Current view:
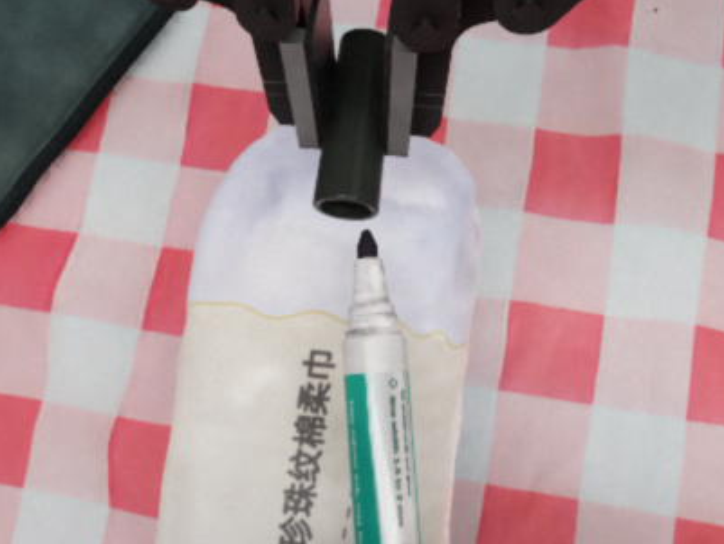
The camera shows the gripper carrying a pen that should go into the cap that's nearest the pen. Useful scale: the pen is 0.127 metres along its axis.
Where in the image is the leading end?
[366, 230]

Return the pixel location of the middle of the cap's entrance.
[345, 209]

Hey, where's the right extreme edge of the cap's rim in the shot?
[371, 212]

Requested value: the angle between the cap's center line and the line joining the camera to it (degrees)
71 deg

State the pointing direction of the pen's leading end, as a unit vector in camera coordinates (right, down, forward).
[-0.07, -1.00, 0.06]

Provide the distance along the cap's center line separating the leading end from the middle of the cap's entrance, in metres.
0.0036 m

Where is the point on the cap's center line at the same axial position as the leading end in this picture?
[343, 223]

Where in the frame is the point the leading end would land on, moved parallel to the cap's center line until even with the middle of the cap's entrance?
[367, 216]

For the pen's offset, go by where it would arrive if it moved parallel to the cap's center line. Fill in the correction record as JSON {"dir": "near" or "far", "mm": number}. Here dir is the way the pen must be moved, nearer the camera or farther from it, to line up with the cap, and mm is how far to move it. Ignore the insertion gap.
{"dir": "near", "mm": 2.9}

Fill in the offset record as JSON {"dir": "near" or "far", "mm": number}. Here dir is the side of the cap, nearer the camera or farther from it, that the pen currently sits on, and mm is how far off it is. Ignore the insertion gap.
{"dir": "far", "mm": 2.9}

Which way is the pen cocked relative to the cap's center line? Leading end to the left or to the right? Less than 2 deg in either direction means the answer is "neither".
left

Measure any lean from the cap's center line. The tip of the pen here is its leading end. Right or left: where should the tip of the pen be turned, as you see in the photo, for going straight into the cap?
right

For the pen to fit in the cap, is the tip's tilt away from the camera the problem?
No

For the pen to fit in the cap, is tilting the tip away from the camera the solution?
Yes

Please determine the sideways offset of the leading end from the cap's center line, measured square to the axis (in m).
0.0063 m
